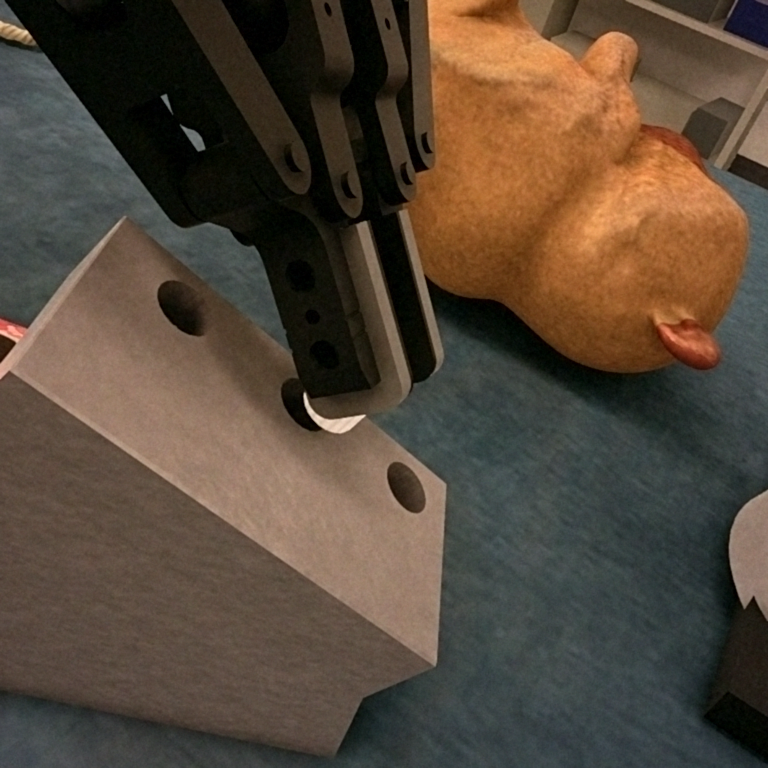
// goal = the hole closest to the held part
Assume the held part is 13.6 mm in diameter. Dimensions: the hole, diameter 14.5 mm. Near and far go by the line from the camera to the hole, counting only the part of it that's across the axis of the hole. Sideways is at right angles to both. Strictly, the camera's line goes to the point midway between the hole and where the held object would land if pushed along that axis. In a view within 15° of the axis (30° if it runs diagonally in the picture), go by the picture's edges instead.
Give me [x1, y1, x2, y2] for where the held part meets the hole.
[240, 330, 420, 510]
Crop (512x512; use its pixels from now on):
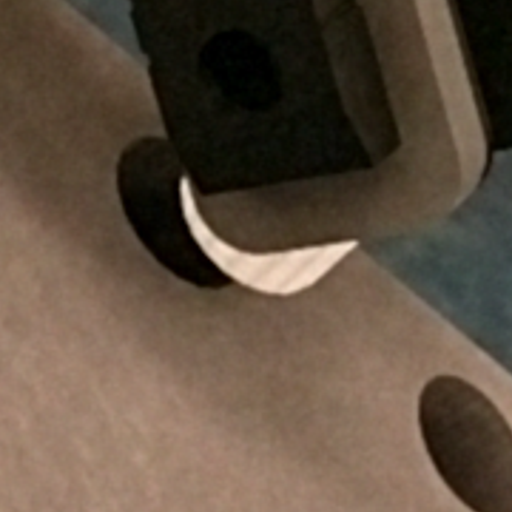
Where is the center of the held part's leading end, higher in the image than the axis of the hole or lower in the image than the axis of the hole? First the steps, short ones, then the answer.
Leading end at (241, 232), hole at (183, 211)
Gap along the axis ≈ 5.8 mm
Pushed straight in, it lands at (193, 265)
Its miss has a component of 49.7 px down in the image
Scale that way ≈ 12.11 px/mm
Offset = 49.7 / 12.11 = 4.1 mm
So: Lower
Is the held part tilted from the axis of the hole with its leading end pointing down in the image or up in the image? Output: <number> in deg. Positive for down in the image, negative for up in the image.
7
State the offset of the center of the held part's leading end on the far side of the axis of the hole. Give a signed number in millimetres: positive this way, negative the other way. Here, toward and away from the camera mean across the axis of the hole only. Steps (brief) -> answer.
Leading end at (241, 232), hole at (183, 211)
Gap along the axis ≈ 5.8 mm
Pushed straight in, it lands at (193, 265)
Its miss has a component of 23.4 px toward the camera
Scale that way ≈ 7.01 px/mm
Offset = 23.4 / 7.01 = 3.3 mm
So: -3.3
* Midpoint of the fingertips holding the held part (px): (382, 92)
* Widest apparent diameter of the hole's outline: 174 px
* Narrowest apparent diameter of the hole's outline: 100 px
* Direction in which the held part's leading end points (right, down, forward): [-0.64, 0.59, 0.49]
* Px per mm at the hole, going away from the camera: 6.9
